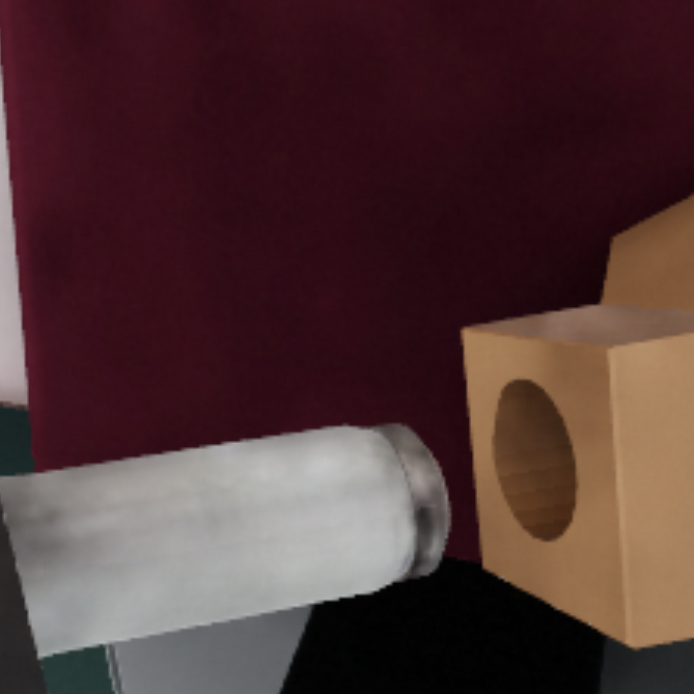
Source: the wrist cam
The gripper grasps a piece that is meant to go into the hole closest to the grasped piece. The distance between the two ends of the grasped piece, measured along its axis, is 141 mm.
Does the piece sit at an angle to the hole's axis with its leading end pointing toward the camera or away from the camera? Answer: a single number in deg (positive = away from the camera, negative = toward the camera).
1

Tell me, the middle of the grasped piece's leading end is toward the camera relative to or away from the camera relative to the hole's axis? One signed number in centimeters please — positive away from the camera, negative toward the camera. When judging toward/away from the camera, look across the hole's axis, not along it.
-0.8
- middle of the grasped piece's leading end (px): (425, 496)
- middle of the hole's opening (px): (531, 460)
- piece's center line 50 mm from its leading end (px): (100, 553)
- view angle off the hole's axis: 64°
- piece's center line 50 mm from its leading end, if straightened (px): (99, 553)
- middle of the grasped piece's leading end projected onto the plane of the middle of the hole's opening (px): (559, 472)
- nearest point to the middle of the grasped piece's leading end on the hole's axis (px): (403, 482)
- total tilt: 1°
